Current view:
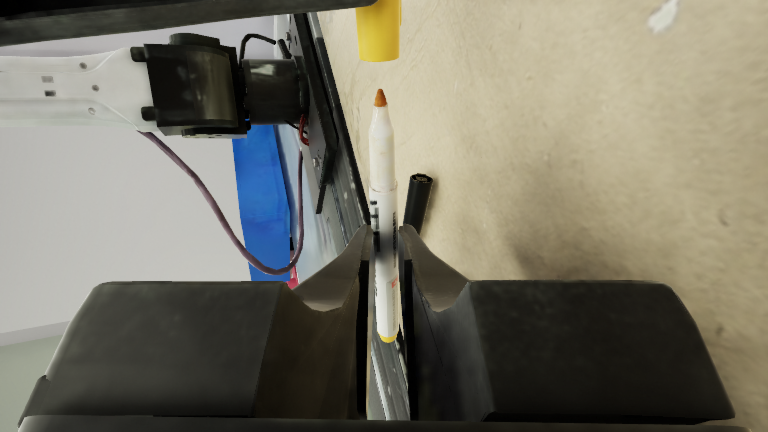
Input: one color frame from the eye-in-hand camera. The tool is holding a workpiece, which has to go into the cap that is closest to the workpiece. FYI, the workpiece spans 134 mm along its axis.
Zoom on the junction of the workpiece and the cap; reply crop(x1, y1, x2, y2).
crop(290, 0, 480, 190)
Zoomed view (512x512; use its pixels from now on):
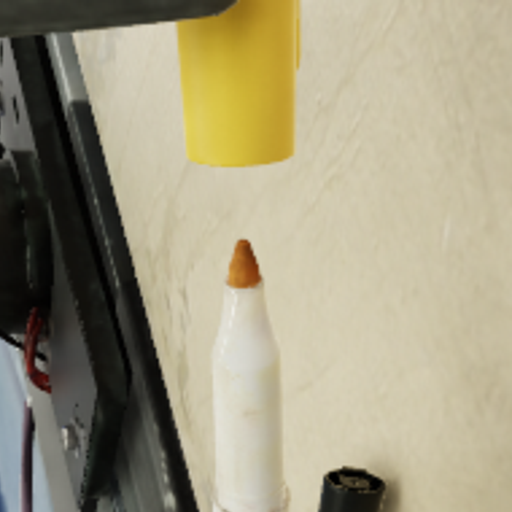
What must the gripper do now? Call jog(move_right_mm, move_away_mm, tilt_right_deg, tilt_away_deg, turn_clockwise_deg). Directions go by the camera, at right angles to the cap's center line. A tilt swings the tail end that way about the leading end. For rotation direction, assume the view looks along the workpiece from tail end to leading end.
jog(0.1, 0.2, 0, -10, 0)
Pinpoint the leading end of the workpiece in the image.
(243, 239)
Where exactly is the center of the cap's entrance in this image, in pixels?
(240, 155)
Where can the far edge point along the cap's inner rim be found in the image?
(240, 145)
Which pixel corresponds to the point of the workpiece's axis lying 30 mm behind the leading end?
(250, 471)
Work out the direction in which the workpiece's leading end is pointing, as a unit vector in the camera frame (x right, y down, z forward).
[-0.02, -0.73, -0.69]
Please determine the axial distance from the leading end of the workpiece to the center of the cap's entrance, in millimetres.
8 mm
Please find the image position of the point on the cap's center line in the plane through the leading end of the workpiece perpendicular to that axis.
(244, 239)
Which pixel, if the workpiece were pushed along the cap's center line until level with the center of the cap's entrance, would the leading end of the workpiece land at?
(239, 155)
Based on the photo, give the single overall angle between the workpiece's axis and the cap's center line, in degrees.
10 deg
